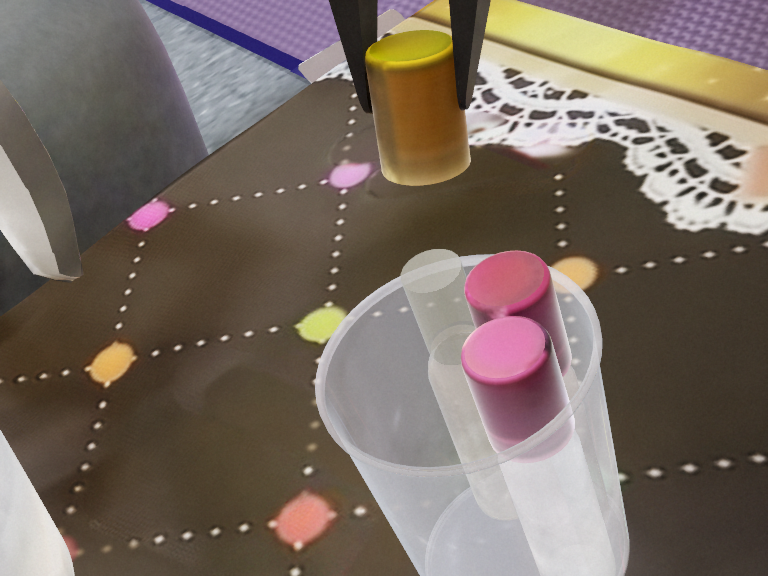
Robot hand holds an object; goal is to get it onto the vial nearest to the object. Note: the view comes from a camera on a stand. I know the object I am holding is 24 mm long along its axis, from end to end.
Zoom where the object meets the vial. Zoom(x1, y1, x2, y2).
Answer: zoom(200, 10, 600, 410)
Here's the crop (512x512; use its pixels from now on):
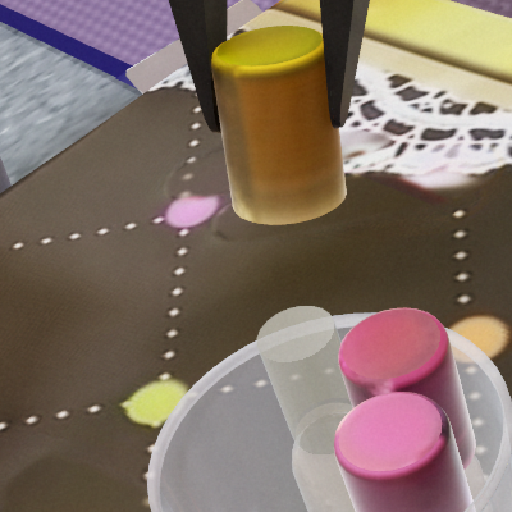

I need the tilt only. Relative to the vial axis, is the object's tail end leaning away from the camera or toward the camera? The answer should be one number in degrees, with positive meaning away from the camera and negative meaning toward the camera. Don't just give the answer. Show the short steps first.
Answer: If it were straight, the object would be seen about 54° from end-on
It's seen about 64° from end-on
Its tail end leans 64 - 54 = 10° away from the camera, so its lower end points toward the camera
Final answer: 10

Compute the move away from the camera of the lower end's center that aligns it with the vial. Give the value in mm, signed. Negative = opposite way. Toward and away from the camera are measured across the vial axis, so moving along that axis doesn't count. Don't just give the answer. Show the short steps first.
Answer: Lower end at (289, 198), vial at (295, 333)
Gap along the axis ≈ 22.1 mm
Pushed straight on, it lands at (326, 307)
Its miss has a component of 13.8 px away from the camera
Scale that way ≈ 4.15 px/mm
Offset = 13.8 / 4.15 = 3.3 mm
Final answer: -3.3

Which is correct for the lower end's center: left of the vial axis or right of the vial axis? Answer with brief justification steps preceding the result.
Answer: Lower end at (289, 198), vial at (295, 333)
Gap along the axis ≈ 22.1 mm
Pushed straight on, it lands at (326, 307)
Its miss has a component of 37.7 px right
Scale that way ≈ 6.45 px/mm
Offset = 37.7 / 6.45 = 5.8 mm
Final answer: right

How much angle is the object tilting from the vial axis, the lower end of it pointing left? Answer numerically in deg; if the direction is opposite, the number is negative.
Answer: 10

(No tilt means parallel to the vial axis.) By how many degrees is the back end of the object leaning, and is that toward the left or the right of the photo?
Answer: 10°, toward the right.
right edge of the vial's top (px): (333, 319)
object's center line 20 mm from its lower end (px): (272, 70)
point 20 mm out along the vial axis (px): (260, 235)
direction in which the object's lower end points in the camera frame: [0.14, 0.84, 0.52]
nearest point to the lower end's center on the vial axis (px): (256, 224)
